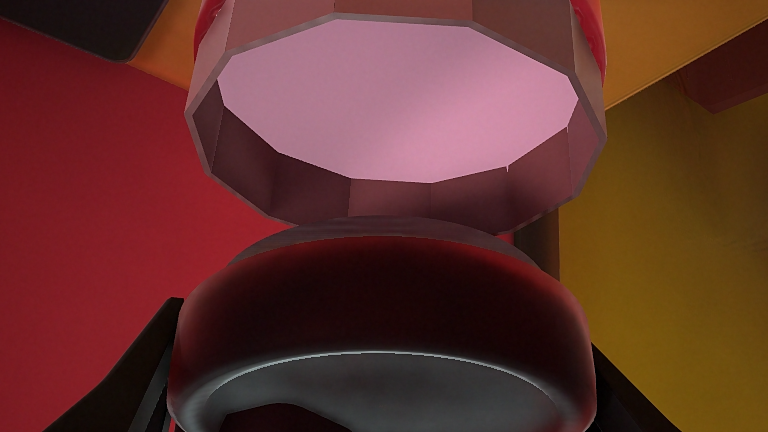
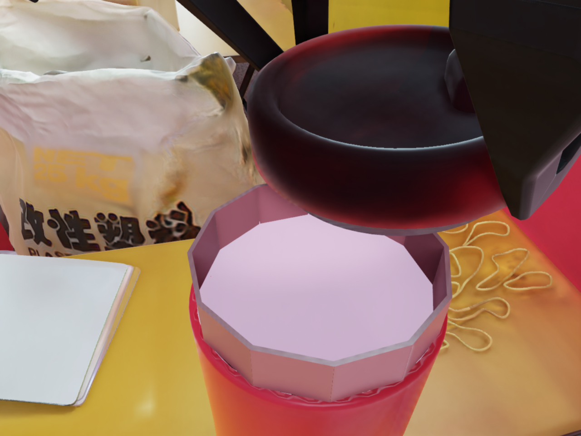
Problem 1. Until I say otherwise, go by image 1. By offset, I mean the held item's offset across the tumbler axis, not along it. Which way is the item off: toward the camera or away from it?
Away from the camera, 33.3 mm.

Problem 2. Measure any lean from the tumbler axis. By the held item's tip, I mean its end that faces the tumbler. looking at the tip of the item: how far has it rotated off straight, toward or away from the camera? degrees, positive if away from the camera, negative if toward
+5°
